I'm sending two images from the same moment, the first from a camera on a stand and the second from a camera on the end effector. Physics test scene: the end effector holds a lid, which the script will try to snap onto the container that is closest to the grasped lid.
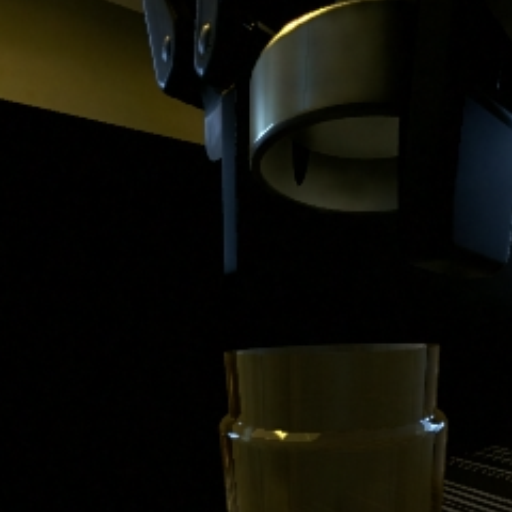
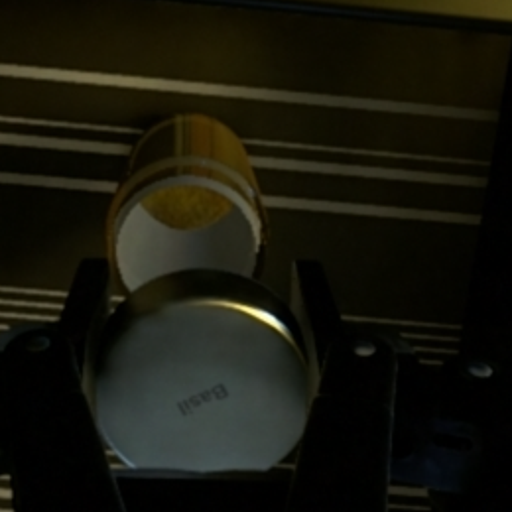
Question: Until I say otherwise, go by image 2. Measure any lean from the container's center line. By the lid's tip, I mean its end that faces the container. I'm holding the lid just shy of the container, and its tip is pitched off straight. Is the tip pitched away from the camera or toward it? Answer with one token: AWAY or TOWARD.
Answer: TOWARD
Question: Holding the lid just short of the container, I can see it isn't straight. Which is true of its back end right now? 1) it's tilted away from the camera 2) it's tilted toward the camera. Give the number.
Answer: 1
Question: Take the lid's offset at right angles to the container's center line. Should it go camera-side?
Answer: Yes.
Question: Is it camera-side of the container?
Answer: No.
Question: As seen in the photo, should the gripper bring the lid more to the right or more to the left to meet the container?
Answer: It should bring it more to the left.
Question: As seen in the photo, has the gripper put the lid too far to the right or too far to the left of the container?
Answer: It has put it too far to the right.
